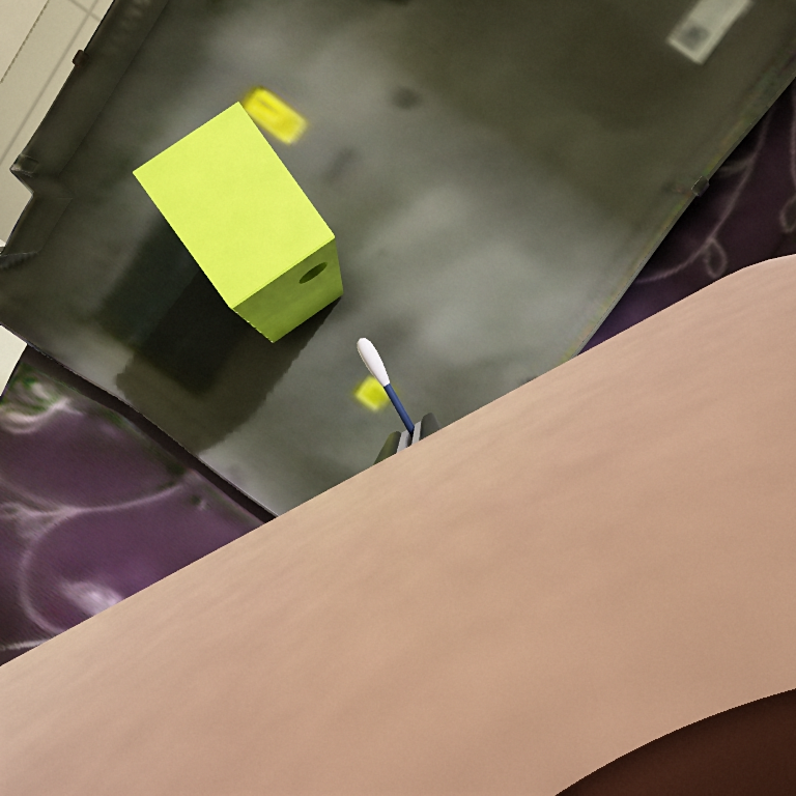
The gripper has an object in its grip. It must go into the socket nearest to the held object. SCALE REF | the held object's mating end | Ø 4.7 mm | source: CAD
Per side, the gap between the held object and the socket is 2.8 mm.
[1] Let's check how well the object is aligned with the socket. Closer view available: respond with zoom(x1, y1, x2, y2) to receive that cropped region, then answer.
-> zoom(240, 210, 470, 440)
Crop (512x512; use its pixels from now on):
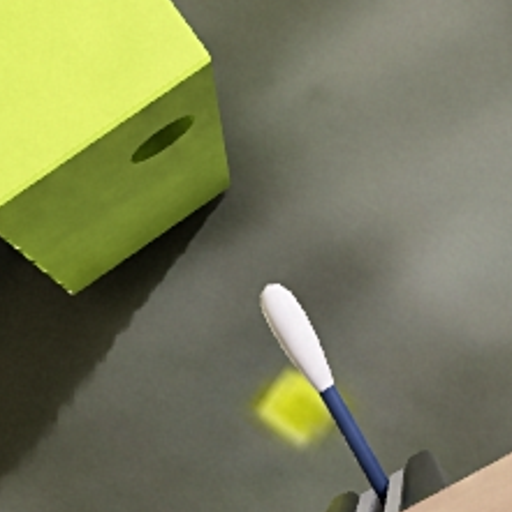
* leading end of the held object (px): (267, 285)
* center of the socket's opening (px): (163, 139)
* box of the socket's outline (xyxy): [130, 114, 195, 162]
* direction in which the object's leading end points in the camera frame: [-0.49, -0.87, -0.11]
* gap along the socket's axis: 23 mm
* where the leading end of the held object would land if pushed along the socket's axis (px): (159, 135)

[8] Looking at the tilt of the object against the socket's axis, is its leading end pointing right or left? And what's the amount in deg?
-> 6° right

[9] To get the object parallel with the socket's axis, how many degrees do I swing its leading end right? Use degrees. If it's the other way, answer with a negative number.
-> -6

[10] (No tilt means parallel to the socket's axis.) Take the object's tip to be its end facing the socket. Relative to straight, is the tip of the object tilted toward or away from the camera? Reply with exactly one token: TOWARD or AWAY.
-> TOWARD

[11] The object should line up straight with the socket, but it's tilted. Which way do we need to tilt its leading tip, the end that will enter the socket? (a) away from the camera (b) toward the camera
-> a
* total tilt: 8°
